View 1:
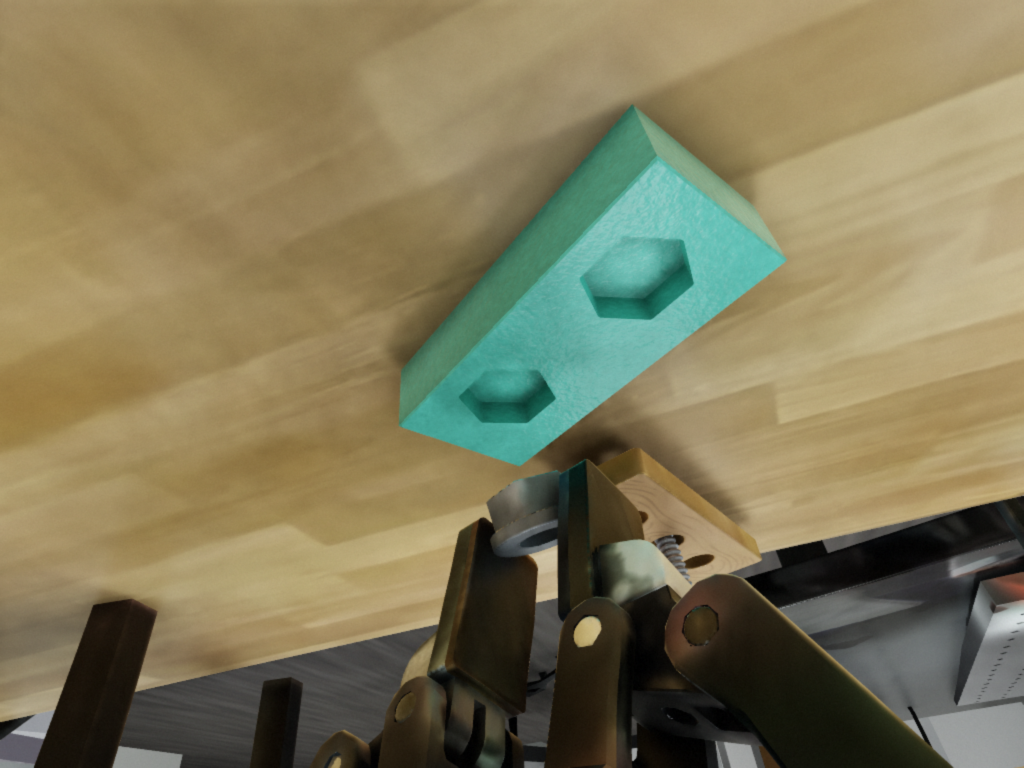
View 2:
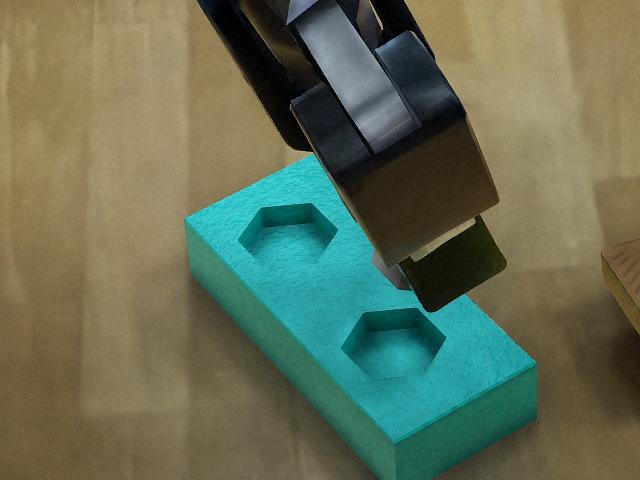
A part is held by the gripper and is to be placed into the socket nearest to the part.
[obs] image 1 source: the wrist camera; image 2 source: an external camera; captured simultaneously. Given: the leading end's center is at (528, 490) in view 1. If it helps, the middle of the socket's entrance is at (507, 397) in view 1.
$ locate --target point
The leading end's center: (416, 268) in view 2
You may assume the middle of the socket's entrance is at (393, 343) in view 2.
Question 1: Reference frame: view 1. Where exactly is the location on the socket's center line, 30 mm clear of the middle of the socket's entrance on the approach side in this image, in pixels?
(519, 503)

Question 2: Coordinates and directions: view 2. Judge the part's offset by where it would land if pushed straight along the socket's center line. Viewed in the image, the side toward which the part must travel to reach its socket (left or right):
Left

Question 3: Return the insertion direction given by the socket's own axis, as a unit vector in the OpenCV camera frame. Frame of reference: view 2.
[0.06, 0.71, 0.70]

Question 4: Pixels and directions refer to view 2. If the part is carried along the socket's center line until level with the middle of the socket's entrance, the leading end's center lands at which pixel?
(419, 339)

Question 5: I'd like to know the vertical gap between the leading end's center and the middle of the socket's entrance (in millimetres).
23.9

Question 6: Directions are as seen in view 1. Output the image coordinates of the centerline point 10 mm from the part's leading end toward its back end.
(542, 530)

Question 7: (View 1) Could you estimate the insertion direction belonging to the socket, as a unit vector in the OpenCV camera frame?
[-0.09, -0.76, 0.64]

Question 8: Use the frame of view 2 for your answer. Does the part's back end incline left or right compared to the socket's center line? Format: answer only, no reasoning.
right

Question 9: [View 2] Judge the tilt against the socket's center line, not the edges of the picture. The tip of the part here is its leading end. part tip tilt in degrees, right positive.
-13

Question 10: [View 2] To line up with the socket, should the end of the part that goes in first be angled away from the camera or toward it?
away

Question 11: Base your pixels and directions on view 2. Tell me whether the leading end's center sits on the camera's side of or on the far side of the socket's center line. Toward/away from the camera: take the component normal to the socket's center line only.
far side

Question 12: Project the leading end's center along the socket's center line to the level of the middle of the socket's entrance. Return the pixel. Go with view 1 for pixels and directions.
(519, 410)

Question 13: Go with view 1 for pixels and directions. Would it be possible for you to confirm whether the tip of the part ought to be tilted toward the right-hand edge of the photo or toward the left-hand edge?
It ought to be tilted toward the right-hand edge.
